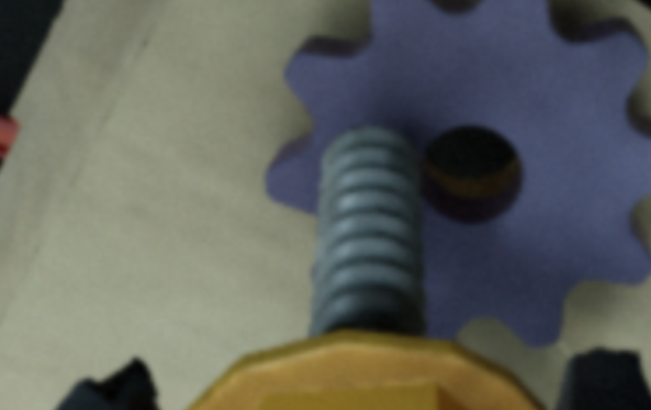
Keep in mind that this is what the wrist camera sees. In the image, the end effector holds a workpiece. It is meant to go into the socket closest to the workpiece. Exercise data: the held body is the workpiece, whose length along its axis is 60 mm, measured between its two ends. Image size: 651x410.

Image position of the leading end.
[374, 156]

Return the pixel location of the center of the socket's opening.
[470, 175]

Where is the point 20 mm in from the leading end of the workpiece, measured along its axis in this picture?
[373, 265]

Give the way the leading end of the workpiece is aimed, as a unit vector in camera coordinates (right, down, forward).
[-0.03, -0.60, 0.80]

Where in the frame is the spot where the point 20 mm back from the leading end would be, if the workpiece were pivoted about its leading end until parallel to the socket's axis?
[349, 222]

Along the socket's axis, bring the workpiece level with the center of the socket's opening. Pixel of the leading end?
[379, 143]

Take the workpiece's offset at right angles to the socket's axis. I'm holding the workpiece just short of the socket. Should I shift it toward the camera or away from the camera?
I should shift it away from the camera.

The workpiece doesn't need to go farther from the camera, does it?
Yes, it does.

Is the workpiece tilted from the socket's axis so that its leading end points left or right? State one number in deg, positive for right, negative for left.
-10

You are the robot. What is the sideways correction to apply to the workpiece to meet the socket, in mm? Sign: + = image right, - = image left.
+12.2 mm

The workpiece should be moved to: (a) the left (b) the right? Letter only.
b

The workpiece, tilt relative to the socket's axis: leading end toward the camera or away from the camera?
toward
